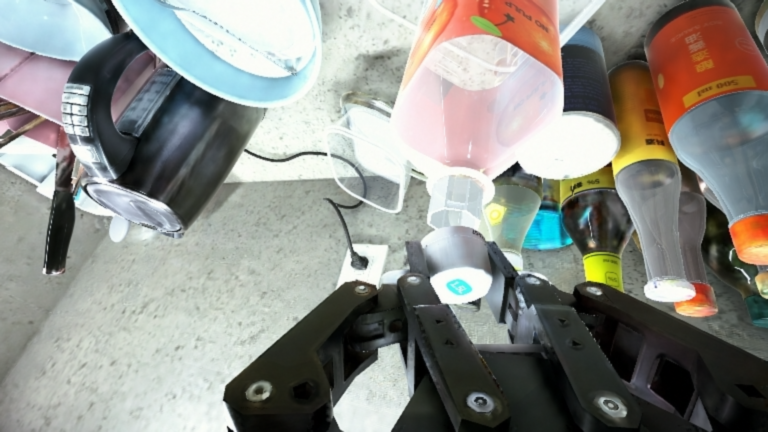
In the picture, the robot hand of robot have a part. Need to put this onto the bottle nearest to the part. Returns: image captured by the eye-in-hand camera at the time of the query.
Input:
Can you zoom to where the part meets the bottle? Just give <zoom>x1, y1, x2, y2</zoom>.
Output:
<zoom>390, 180, 530, 320</zoom>
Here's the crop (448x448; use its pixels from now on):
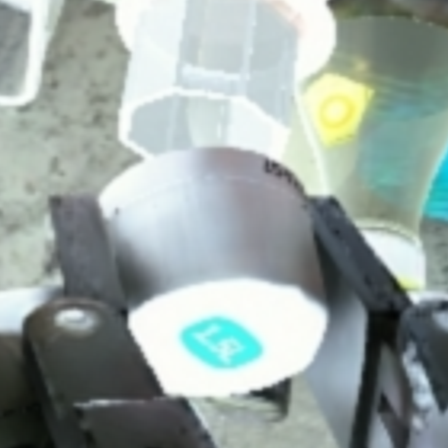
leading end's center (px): [198, 215]
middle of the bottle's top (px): [200, 135]
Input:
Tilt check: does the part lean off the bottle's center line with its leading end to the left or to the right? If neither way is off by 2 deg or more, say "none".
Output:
left
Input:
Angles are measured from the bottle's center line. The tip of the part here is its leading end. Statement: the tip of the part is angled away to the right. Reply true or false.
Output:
false
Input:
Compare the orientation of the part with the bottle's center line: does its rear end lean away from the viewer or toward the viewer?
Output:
toward
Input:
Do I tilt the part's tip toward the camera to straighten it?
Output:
Yes.
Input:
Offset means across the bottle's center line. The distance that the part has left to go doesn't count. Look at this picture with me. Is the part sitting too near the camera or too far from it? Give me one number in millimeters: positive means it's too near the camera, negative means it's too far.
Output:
-7.6 mm
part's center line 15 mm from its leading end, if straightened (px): [185, 309]
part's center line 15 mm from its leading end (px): [213, 299]
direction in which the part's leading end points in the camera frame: [0.00, -0.72, 0.69]
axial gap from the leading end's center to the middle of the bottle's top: 9.2 mm
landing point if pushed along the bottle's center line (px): [205, 161]
